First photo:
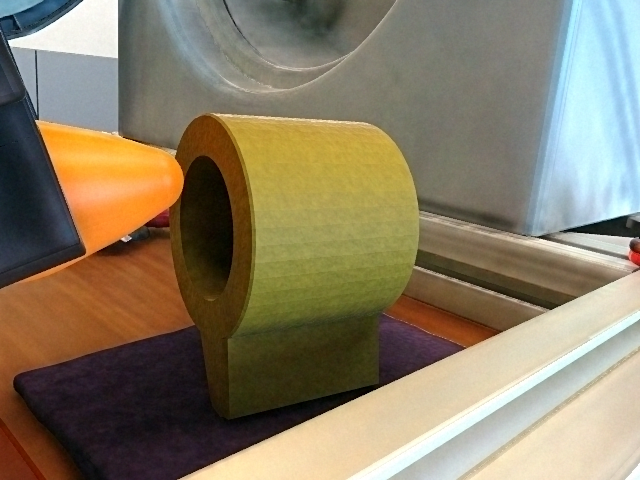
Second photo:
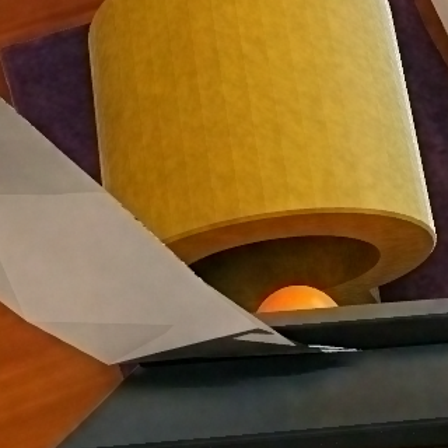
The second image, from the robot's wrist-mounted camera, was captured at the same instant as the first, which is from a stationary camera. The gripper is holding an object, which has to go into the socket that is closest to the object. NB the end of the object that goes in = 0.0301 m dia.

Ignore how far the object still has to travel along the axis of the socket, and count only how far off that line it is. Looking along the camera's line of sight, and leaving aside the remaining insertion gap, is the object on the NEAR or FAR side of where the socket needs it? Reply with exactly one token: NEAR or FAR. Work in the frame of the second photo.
NEAR
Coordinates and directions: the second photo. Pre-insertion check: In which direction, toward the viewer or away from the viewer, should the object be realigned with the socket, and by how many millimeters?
Away from the viewer, 13.8 mm
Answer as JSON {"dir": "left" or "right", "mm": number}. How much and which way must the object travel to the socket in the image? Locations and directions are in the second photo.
{"dir": "left", "mm": 1.9}
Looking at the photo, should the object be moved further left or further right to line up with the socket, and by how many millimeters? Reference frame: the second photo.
Further left, 1.9 mm
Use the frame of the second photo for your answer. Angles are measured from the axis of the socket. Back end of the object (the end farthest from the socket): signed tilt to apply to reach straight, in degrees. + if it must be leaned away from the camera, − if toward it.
-9°
